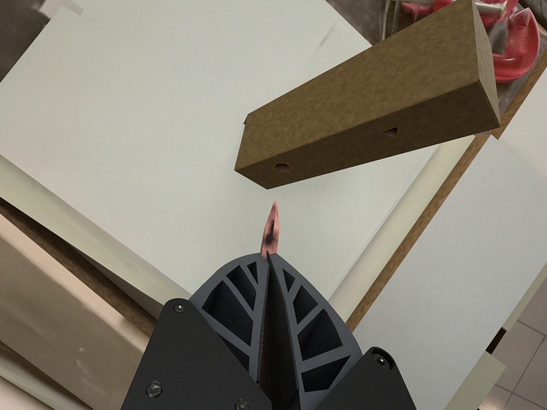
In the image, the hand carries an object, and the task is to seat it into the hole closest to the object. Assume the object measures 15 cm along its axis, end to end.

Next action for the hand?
Swing the object's tail end 22° away from the camera, pivoting on its leading end. Move the object 2.1 mm away from the camera. Then slide it straight in.

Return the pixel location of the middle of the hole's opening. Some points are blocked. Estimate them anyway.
(282, 167)

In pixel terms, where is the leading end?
(276, 198)

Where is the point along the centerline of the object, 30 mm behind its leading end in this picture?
(268, 248)

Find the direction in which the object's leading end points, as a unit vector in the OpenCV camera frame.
[0.11, -0.72, 0.69]

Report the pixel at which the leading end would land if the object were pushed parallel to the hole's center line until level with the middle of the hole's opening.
(282, 165)
